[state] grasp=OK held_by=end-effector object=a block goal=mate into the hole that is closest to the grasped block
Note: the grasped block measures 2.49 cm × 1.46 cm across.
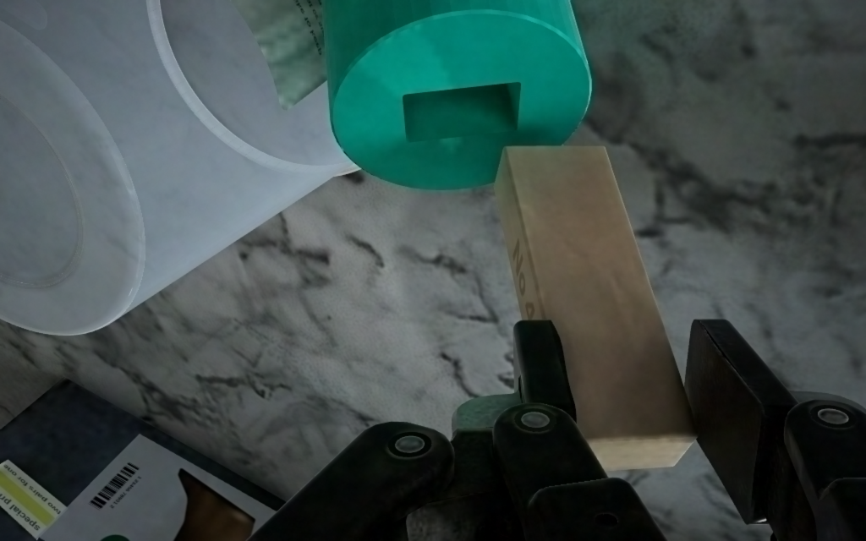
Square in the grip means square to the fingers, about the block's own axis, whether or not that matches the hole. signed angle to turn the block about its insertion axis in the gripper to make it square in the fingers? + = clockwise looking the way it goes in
-7°
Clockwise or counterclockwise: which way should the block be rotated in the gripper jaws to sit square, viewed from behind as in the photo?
Counterclockwise
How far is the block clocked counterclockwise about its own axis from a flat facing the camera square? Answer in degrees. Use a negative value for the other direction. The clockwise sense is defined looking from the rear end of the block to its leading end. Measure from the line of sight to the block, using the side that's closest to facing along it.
-23
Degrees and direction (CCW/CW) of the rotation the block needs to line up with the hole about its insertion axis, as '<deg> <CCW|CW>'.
9 CCW
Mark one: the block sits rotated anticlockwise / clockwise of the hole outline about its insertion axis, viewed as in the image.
clockwise
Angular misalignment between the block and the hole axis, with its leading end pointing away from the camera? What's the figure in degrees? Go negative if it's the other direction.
5
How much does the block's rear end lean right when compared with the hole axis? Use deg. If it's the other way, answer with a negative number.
1
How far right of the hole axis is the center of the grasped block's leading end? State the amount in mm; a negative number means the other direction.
18
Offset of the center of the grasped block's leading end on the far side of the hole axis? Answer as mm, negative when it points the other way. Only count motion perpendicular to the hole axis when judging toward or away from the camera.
12
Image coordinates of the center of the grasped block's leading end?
(548,165)
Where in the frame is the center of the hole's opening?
(461,113)
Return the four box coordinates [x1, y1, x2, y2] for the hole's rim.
[402, 81, 521, 142]
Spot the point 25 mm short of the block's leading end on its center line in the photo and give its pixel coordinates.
(569,246)
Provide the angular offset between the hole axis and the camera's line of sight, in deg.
49
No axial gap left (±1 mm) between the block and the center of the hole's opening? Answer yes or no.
no
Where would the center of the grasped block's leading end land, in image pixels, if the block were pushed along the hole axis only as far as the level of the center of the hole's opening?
(538,127)
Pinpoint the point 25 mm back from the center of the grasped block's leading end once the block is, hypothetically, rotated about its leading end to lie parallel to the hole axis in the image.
(568,253)
